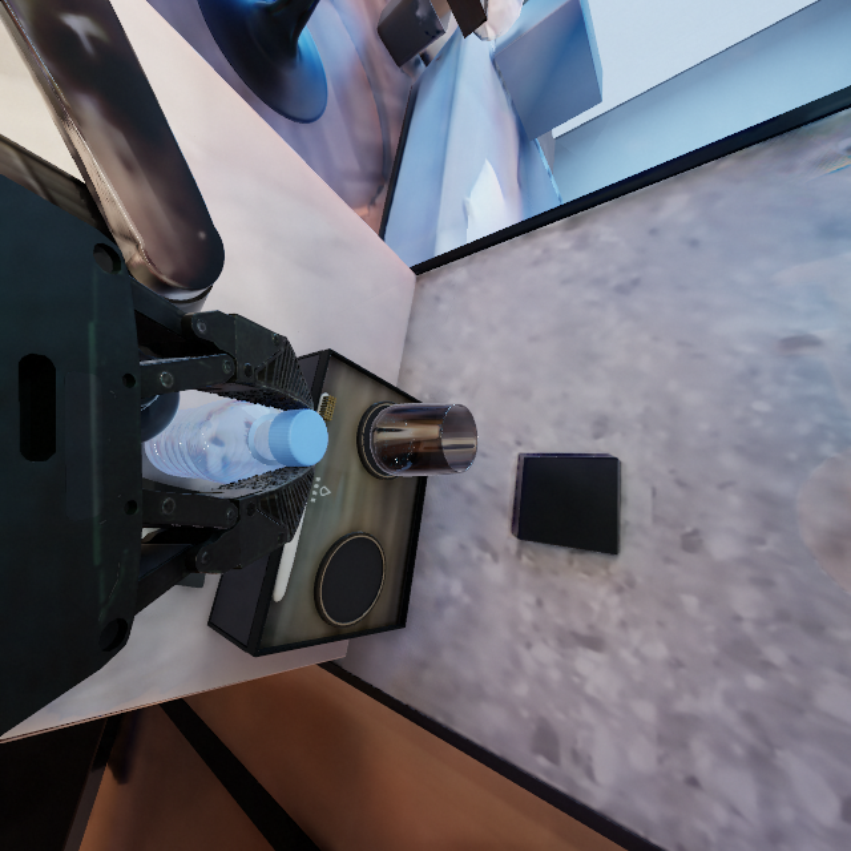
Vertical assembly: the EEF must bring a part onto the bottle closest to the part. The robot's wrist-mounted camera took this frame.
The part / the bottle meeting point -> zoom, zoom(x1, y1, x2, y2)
zoom(170, 340, 330, 500)
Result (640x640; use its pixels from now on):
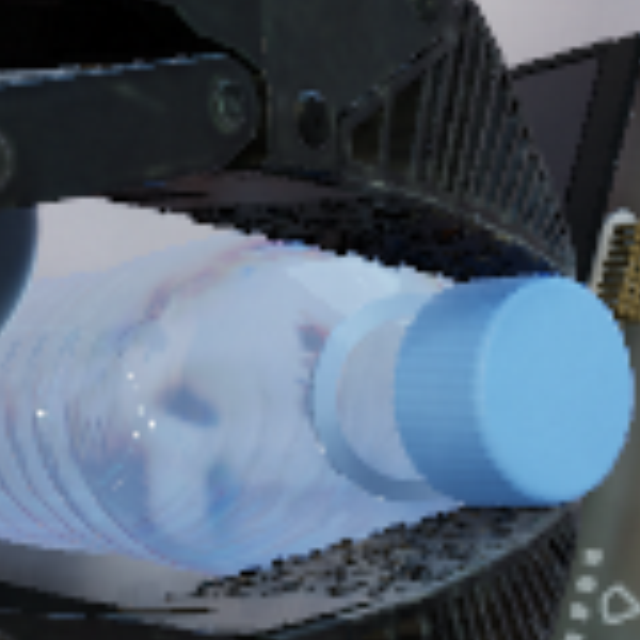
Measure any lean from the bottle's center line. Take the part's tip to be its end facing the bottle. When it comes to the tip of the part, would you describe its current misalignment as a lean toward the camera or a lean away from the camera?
Toward
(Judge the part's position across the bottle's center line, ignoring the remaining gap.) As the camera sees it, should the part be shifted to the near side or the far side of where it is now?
the far side
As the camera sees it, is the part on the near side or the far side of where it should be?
the near side
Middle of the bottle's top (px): (453, 396)
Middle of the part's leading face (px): (481, 392)
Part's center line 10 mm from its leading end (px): (539, 390)
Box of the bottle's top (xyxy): [371, 311, 528, 480]
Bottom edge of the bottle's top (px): (456, 481)
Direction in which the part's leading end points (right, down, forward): [-0.92, 0.05, 0.39]
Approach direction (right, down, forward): [-0.79, 0.05, 0.61]
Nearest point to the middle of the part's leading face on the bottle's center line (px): (538, 392)
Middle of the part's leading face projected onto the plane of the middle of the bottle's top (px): (397, 396)
